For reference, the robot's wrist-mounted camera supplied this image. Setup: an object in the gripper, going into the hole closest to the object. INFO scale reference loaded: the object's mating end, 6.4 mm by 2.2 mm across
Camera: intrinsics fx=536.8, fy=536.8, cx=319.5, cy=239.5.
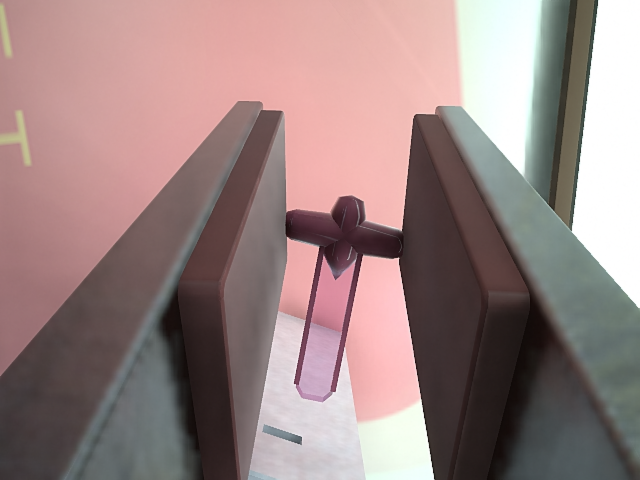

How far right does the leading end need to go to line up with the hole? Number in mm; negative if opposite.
-2.5
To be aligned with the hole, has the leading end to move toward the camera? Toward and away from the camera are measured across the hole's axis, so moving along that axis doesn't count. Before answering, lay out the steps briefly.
Leading end at (312,397), hole at (282,434)
Gap along the axis ≈ 12.3 mm
Pushed straight in, it lands at (286,468)
Its miss has a component of 30.4 px toward the camera
Scale that way ≈ 3.09 px/mm
Offset = 30.4 / 3.09 = 9.8 mm
So: no
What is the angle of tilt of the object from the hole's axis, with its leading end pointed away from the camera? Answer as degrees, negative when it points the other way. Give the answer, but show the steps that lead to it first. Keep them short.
If it were straight, the object would be seen about 67° from end-on
It's seen about 66° from end-on
Its rear end leans 67 - 66 = 1° toward the camera, so its leading end points away from the camera
So: 1
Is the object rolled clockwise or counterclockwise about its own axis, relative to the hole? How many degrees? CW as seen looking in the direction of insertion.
clockwise, 4°
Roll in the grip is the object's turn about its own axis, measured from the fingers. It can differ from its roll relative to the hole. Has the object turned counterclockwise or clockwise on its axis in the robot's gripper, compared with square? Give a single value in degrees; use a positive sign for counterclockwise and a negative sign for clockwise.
-2
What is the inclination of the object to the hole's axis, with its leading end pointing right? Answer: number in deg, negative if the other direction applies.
9
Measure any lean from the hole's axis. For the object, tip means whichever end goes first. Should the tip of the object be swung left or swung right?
It should be swung left.
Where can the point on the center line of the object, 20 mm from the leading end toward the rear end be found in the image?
(337,270)
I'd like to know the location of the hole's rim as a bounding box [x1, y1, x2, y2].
[262, 424, 302, 445]
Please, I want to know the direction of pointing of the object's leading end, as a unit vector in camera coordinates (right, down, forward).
[-0.18, 0.97, 0.14]
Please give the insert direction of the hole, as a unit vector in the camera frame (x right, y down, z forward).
[-0.34, 0.93, 0.12]
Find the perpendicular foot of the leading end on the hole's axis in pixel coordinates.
(306,370)
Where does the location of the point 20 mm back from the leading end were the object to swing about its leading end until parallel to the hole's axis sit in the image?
(357,275)
